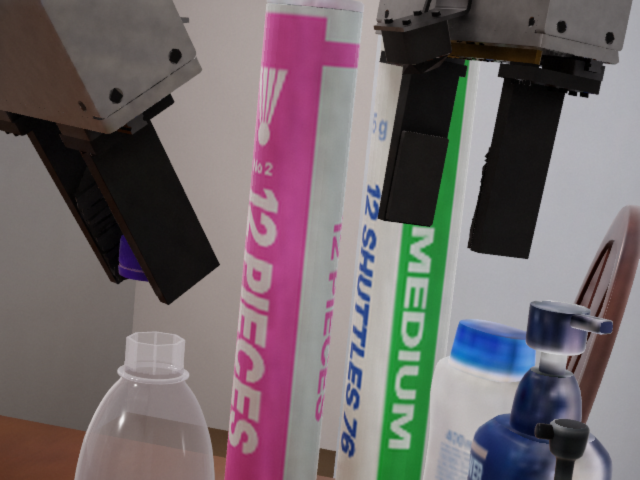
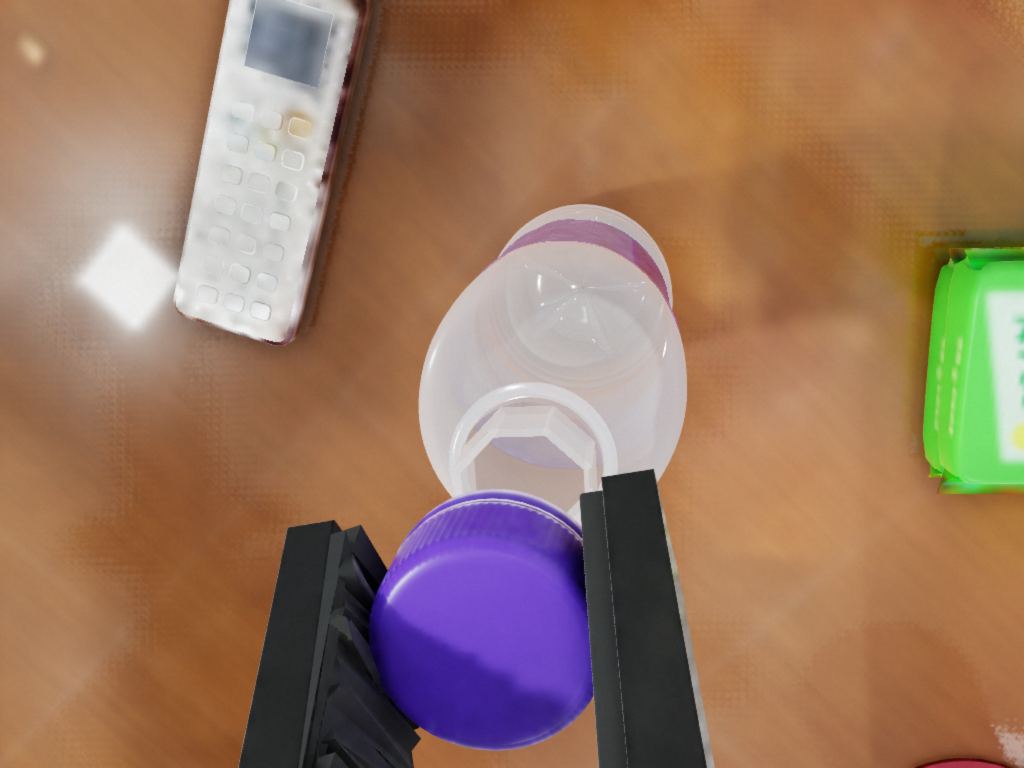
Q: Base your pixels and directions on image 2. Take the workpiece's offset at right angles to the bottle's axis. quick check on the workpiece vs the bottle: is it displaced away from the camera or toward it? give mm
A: away from the camera, 2.8 mm
